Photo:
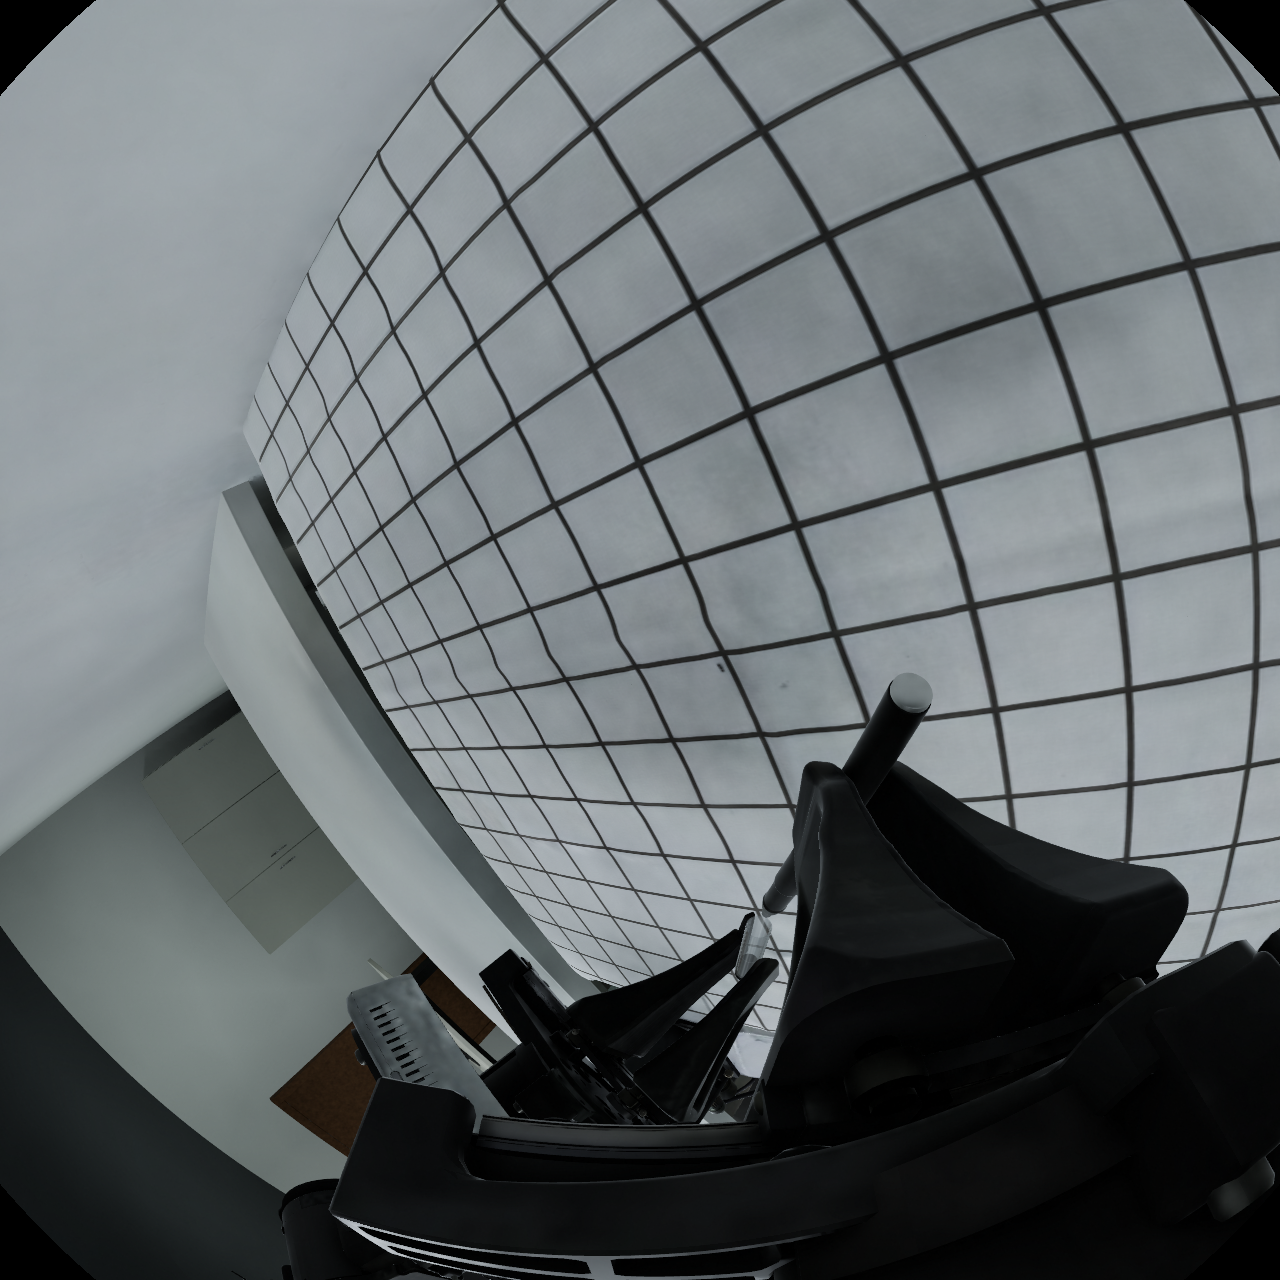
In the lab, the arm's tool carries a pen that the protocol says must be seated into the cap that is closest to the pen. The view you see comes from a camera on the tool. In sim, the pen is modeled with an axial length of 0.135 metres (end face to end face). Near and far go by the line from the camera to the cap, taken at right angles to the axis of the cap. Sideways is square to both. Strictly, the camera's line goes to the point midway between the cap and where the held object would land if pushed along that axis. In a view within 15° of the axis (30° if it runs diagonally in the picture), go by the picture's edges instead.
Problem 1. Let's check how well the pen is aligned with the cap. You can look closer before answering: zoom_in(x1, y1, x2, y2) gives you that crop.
zoom_in(700, 850, 800, 950)
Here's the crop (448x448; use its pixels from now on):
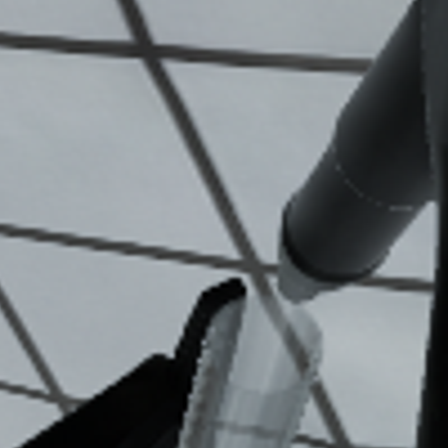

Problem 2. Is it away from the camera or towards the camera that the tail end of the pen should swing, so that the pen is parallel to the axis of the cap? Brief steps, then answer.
Leading end at (297, 283)
30 mm back along its center line: (378, 173)
If it were straight, that would be at (355, 77)
The difference has a component of 80.8 px towards the camera
At about 11.58 px/mm, that's 80.8 / 11.58 = 7.0 mm
Its tail end leans asin(7.0 / 30) = 13° that way, so its leading end points away from the camera
Final answer: Away

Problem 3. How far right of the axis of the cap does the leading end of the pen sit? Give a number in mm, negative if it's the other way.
1.1

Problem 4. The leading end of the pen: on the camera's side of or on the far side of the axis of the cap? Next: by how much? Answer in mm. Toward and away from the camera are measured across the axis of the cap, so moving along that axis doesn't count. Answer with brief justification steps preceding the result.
Leading end at (297, 283), cap at (264, 344)
Gap along the axis ≈ 6.8 mm
Pushed straight in, it lands at (285, 322)
Its miss has a component of 25.5 px away from the camera
Scale that way ≈ 10.43 px/mm
Offset = 25.5 / 10.43 = 2.4 mm
Final answer: 2.4 mm to the far side

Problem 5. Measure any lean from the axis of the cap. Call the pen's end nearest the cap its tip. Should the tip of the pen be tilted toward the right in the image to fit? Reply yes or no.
yes

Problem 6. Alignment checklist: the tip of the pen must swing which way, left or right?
right
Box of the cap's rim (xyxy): [209, 297, 319, 391]
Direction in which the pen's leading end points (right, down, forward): [0.00, 0.66, 0.75]
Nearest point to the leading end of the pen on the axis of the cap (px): (276, 304)
